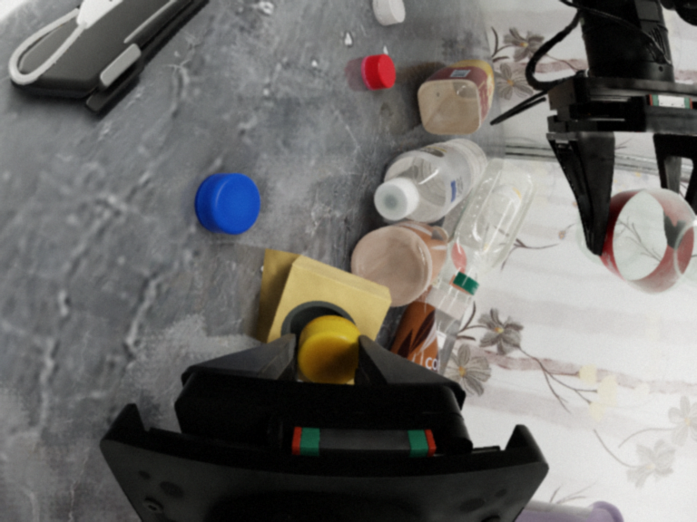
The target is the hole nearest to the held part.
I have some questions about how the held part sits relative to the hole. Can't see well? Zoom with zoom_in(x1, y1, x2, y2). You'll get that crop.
zoom_in(260, 250, 410, 400)
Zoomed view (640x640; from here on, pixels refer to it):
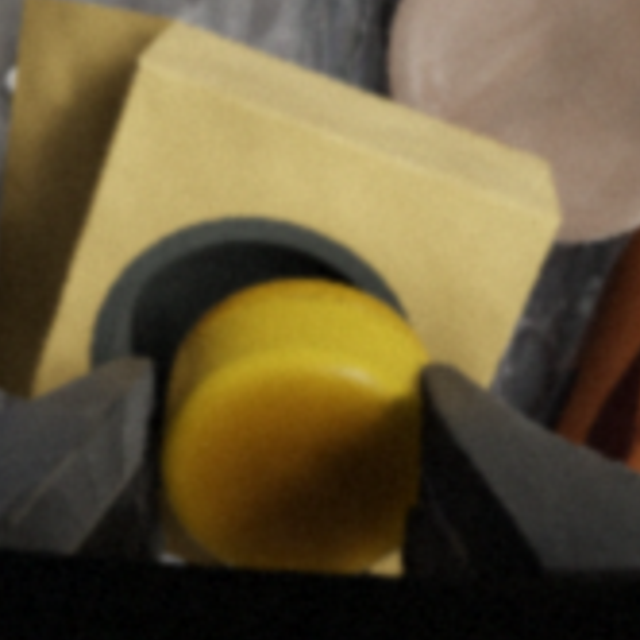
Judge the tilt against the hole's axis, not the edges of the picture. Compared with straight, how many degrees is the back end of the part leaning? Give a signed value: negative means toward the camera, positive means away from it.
+6°
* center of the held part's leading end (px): (303, 396)
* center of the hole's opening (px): (253, 376)
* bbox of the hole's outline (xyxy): [112, 240, 397, 502]
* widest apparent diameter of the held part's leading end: 266 px
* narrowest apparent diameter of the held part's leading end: 225 px
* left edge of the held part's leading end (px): (172, 367)
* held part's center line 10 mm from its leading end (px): (301, 445)
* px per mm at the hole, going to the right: 8.7
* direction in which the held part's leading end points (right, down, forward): [-0.03, -0.32, 0.95]
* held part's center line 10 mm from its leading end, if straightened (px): (294, 435)
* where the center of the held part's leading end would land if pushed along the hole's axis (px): (305, 385)
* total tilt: 8°
